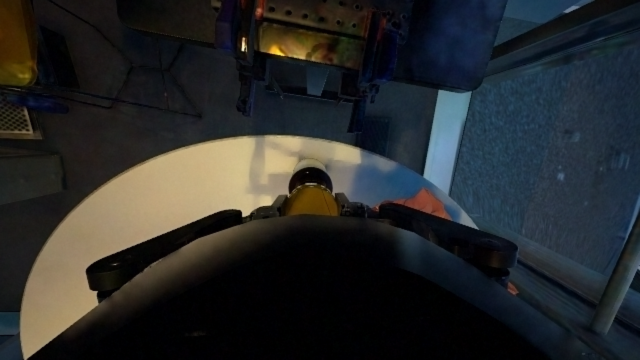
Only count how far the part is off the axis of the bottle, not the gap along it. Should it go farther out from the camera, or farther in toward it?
Farther out from the camera, 2.7 mm.
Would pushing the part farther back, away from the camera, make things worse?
No
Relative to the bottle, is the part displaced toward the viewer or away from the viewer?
Toward the viewer
